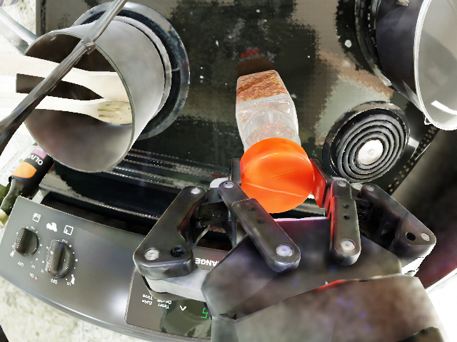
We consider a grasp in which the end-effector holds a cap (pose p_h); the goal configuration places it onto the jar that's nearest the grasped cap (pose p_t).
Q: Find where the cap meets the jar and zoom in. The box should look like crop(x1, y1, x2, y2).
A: crop(200, 110, 320, 230)
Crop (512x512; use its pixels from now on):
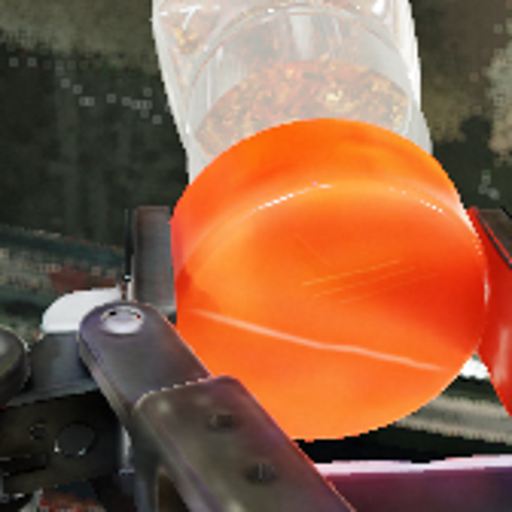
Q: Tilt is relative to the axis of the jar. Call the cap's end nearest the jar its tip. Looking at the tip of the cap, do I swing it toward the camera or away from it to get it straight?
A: Toward
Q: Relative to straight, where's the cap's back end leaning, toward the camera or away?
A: It's leaning toward the camera.
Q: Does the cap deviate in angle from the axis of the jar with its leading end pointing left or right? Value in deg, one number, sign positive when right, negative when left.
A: -3.1
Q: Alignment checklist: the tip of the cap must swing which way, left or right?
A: right
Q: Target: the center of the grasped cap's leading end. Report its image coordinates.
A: (315, 252)
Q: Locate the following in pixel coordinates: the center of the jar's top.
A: (311, 167)
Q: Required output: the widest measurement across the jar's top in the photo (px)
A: 245 px
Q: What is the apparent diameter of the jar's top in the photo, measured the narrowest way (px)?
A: 198 px
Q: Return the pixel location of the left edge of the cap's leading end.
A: (166, 282)
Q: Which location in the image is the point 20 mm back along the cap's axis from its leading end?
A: (333, 321)
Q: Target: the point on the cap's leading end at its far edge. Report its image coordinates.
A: (334, 362)
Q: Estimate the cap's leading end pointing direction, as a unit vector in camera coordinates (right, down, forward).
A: [0.02, -0.58, 0.82]
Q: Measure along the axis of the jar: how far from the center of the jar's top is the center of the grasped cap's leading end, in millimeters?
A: 26 mm
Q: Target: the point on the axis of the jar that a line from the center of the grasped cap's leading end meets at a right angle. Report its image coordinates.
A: (326, 249)
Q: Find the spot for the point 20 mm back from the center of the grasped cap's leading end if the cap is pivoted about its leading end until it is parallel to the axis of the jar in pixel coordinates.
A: (327, 330)
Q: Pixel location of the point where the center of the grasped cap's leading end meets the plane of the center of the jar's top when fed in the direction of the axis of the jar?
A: (301, 169)
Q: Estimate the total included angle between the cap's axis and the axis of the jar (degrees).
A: 6.0 degrees
